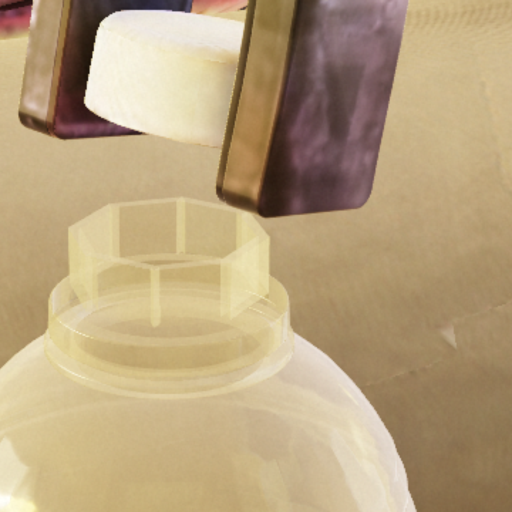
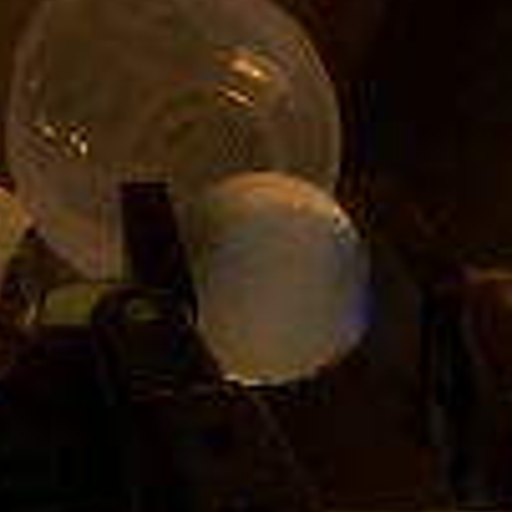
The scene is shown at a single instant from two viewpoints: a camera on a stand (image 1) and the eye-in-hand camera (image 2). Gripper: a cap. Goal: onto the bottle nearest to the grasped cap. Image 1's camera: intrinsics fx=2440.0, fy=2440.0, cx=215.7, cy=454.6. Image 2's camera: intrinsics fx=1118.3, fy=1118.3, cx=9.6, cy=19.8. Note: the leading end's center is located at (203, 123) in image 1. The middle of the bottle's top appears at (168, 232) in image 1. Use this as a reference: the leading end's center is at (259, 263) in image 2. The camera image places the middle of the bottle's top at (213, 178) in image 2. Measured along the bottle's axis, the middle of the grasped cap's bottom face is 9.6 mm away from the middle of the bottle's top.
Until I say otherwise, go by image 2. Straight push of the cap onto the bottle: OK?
No. Tilt the cap's tail end 13° up in the image, pivoting on its leading end. Move the cap 5.1 mm left and 11.0 mm up in the image. Then slide it straight on.
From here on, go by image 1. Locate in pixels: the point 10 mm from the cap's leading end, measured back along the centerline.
(217, 41)
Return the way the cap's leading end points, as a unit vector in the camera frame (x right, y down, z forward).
[-0.17, 0.93, 0.31]
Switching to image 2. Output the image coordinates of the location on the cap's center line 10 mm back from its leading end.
(273, 297)
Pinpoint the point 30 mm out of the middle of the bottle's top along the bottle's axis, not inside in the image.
(255, 220)
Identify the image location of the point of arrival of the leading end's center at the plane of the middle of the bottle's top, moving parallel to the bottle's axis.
(246, 247)
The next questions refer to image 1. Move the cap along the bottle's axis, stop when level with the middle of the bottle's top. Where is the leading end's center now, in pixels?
(203, 198)
